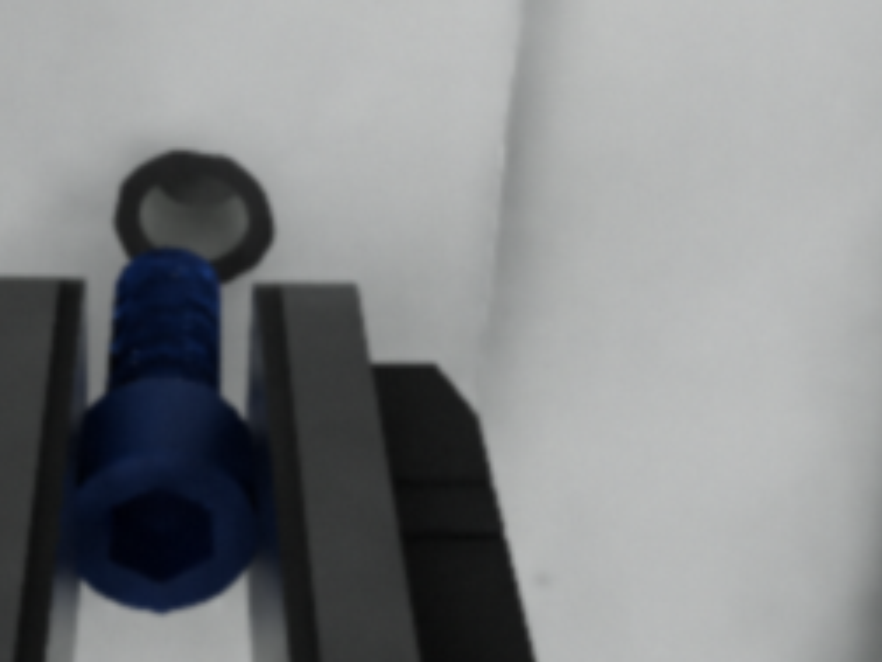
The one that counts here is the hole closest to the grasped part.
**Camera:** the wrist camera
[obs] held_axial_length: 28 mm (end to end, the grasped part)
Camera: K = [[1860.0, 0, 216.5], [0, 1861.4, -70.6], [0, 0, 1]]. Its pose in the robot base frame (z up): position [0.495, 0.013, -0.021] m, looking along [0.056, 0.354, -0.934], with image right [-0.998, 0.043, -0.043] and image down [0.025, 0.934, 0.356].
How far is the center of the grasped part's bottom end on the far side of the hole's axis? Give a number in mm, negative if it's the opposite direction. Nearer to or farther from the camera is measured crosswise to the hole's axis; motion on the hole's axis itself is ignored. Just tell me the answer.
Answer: 1.7

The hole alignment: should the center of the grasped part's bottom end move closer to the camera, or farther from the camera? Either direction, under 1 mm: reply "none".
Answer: closer

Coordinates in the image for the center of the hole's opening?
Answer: (193, 220)

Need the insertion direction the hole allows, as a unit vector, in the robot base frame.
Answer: [0.00, 0.00, -1.00]

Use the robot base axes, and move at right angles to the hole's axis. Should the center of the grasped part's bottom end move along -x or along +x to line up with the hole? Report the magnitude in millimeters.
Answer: 1.7 mm -x

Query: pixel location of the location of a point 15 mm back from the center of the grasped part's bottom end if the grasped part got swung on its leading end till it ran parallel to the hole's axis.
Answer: (152, 403)

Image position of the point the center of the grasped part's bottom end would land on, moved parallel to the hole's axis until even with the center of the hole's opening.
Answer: (174, 237)

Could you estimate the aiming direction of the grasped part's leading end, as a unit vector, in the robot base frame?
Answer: [0.06, -0.02, -1.00]

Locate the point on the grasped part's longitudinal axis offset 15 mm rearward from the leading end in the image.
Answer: (165, 407)

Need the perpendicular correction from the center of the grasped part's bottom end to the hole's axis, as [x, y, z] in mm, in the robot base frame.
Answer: [-1.7, -1.5, 0.0]

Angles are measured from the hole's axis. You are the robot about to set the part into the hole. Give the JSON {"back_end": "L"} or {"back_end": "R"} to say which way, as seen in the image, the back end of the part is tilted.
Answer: {"back_end": "R"}

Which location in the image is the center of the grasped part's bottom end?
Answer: (167, 288)

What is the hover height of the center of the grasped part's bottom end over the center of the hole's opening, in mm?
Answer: 7.7
